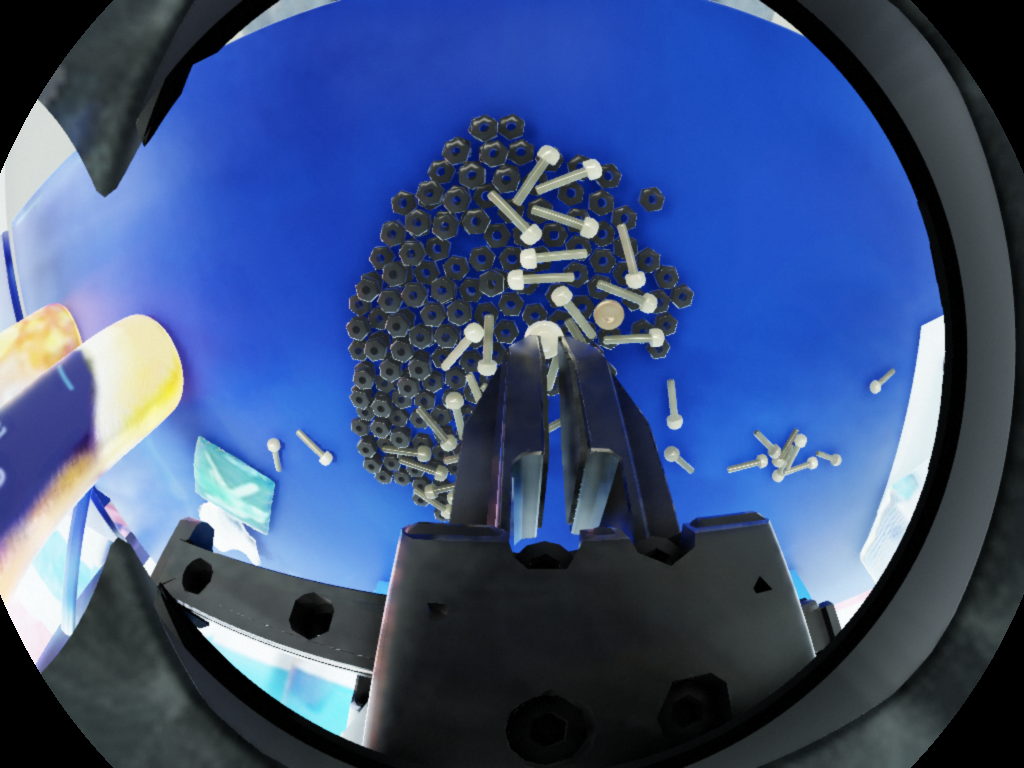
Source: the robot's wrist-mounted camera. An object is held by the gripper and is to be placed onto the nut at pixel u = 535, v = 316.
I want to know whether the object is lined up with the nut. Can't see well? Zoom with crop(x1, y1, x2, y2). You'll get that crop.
crop(500, 280, 600, 380)
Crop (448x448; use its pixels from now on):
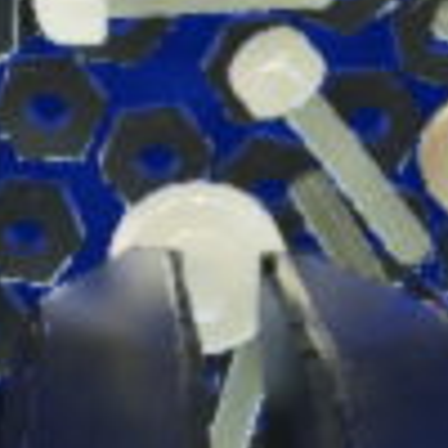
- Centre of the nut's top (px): (157, 164)
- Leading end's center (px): (196, 264)
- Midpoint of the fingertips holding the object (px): (200, 300)
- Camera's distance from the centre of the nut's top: 12.3 cm
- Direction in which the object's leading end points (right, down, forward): [0.01, -0.50, 0.87]
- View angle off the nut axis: 17 deg
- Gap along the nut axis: 13 mm
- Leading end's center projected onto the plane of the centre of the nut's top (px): (188, 204)

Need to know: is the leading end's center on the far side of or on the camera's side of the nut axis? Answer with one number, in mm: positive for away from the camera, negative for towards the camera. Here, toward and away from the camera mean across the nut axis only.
+3

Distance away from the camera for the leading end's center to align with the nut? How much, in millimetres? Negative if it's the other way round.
-3

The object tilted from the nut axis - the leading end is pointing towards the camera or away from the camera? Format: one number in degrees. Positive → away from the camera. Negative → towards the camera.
-3
